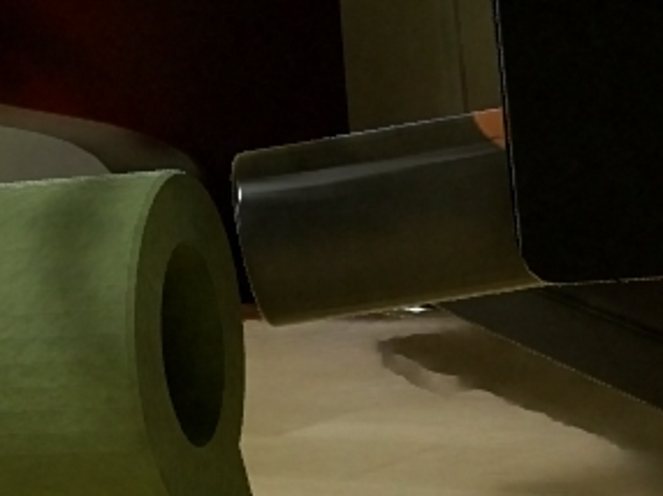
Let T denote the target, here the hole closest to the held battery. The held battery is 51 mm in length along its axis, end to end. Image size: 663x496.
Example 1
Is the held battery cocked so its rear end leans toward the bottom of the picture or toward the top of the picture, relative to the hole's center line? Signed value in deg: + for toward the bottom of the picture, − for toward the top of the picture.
-7
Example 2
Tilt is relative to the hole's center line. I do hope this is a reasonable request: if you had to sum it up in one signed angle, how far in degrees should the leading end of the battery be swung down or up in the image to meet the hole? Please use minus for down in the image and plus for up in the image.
+7°
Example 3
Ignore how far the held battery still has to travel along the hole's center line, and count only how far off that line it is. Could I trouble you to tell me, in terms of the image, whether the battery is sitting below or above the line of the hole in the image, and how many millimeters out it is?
Above, 8 mm
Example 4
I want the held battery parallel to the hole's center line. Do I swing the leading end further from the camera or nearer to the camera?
Further
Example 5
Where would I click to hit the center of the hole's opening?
(193, 343)
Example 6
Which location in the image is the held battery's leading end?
(244, 243)
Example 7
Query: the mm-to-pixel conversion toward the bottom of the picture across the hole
12.6
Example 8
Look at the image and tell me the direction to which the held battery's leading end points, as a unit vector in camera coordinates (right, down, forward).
[-0.96, 0.21, 0.17]
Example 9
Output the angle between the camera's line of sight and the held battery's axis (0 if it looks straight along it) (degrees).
81°
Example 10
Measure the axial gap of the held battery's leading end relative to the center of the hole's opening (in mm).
5 mm
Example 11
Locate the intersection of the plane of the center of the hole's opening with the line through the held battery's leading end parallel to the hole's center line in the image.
(187, 247)
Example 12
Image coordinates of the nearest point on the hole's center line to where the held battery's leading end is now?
(251, 340)
